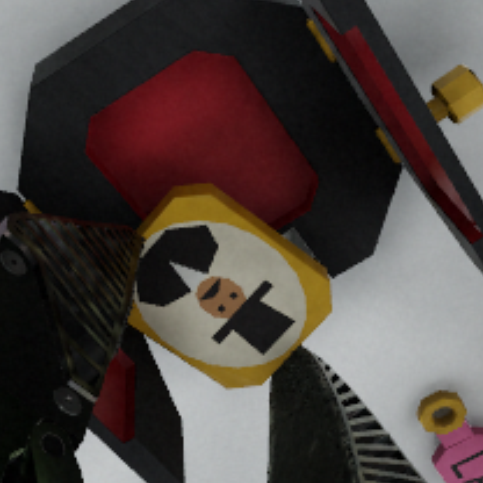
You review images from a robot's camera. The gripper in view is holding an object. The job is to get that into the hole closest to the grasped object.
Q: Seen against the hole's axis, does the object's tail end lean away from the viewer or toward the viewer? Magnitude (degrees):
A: 8 deg toward
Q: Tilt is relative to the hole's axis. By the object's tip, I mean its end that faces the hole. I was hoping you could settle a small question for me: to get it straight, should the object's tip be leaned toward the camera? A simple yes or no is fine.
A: Yes
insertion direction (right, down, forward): [-0.12, -0.46, 0.88]
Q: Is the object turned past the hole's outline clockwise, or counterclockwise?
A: counterclockwise
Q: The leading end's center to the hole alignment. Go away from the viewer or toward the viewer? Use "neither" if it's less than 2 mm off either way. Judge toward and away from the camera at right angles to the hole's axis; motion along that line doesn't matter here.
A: toward
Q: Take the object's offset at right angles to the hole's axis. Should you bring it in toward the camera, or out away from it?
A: In toward the camera
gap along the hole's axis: 4.3 mm
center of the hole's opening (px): (205, 167)
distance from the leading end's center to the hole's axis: 29.4 mm
